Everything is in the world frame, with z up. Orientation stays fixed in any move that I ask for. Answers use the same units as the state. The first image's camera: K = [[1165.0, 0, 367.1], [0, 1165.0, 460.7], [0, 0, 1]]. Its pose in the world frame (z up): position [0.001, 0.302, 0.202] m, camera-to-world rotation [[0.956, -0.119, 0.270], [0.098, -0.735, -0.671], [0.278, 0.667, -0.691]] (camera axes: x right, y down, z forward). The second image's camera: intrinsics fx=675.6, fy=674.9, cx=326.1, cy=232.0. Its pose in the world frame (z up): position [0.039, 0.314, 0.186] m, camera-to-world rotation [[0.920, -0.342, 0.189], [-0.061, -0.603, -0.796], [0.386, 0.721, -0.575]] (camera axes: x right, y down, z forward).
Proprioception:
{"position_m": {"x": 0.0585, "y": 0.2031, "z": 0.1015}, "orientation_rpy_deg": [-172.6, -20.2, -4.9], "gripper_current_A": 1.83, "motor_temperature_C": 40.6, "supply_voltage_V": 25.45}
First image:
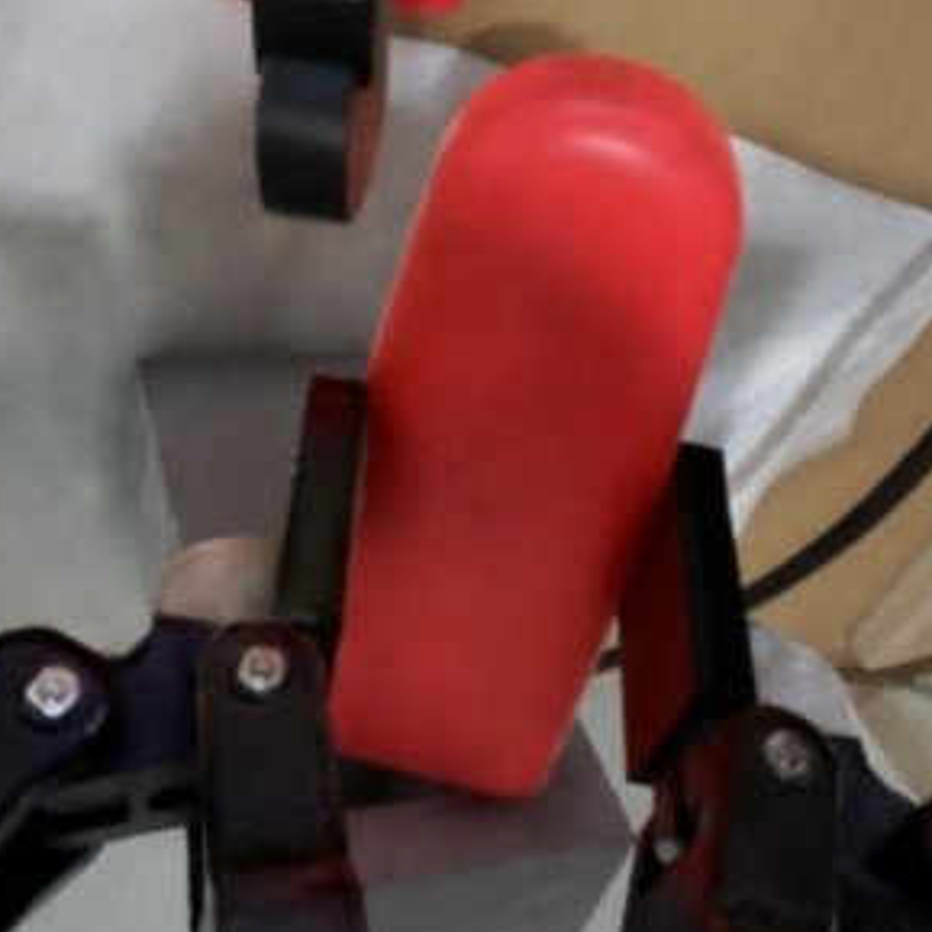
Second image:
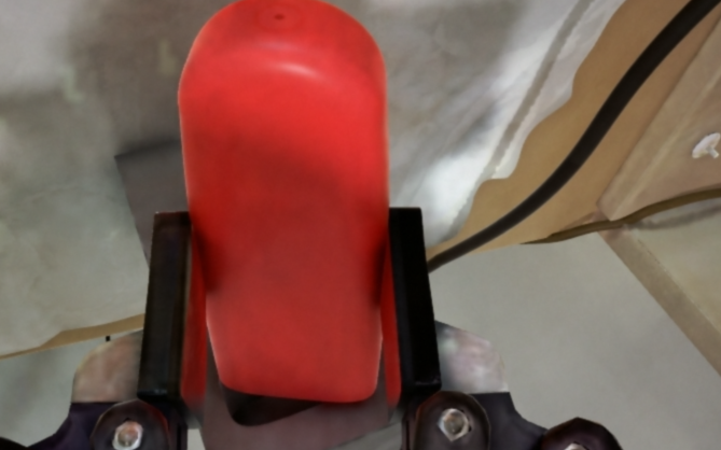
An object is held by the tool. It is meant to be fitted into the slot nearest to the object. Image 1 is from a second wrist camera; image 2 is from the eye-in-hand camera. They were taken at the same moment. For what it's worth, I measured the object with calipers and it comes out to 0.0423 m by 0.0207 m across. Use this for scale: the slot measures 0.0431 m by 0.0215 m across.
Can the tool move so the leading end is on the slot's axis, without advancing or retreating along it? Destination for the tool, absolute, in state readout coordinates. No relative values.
{"x": 0.0586, "y": 0.2031, "z": 0.1017}

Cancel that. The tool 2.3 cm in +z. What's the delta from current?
{"x": 0.0000, "y": 0.0000, "z": 0.0230}
